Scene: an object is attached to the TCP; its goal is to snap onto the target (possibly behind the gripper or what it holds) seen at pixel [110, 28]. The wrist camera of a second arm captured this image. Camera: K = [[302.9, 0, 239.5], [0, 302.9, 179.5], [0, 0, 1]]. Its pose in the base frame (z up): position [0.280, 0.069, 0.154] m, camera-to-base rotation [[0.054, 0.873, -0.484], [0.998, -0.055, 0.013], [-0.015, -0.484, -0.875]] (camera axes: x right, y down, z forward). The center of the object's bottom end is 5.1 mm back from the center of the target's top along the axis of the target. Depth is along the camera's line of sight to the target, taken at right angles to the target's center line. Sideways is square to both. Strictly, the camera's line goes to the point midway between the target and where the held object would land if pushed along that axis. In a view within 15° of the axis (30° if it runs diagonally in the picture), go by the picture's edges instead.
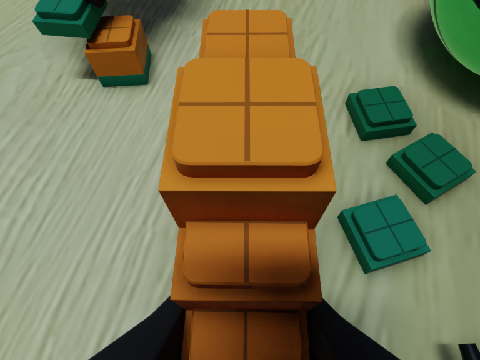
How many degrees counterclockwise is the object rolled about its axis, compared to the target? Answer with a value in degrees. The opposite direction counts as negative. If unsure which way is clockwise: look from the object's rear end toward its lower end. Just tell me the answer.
-13
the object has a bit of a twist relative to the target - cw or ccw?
cw
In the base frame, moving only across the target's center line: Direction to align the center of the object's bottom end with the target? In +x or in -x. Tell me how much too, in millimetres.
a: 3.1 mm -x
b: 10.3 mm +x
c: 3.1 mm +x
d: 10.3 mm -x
c
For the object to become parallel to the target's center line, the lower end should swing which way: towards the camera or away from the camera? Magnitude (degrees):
3 degrees towards
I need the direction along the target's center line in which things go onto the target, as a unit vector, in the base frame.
[0.00, 0.00, -1.00]
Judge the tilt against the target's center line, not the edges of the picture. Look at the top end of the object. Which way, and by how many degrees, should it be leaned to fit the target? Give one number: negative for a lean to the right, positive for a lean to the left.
-4°
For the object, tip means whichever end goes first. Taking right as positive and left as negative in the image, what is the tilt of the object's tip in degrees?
4°
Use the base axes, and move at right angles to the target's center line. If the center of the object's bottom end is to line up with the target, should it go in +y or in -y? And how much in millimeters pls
19.8 mm +y
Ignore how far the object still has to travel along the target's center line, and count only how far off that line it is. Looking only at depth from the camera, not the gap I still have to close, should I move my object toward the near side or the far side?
Toward the near side.
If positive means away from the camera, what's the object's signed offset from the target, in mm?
+11.1 mm
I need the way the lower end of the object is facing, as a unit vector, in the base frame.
[-0.07, 0.04, -1.00]
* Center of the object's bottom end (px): (76, 18)
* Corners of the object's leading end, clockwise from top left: (62, 0), (108, 3), (90, 38), (42, 35)
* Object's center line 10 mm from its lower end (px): (66, 3)
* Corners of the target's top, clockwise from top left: (92, 16), (133, 14), (128, 40), (84, 43)
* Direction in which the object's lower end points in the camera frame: [0.05, 0.42, 0.91]
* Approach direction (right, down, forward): [0.02, 0.48, 0.87]
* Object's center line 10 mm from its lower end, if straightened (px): (67, 3)
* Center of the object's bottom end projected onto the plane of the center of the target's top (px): (79, 26)
